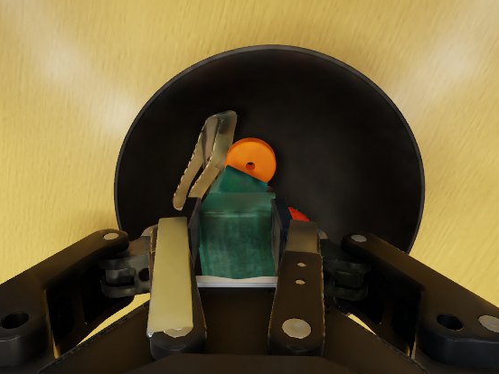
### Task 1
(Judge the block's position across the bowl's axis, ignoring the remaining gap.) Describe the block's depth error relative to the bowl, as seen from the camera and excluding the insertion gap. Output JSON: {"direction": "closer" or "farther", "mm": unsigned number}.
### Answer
{"direction": "farther", "mm": 5.2}

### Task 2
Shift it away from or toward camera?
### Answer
Toward

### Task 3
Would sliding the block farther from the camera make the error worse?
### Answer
Yes

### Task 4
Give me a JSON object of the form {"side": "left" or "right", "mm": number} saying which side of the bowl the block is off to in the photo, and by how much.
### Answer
{"side": "left", "mm": 11.3}

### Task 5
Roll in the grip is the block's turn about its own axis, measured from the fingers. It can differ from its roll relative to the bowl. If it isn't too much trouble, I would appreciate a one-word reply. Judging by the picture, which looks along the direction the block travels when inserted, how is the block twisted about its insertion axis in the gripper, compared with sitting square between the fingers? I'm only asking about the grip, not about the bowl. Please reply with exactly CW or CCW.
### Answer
CCW

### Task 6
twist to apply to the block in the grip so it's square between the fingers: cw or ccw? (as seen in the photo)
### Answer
cw

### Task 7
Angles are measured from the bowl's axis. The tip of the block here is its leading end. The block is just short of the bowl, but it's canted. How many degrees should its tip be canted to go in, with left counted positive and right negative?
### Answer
+3°

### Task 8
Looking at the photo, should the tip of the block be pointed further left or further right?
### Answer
It should be pointed further left.
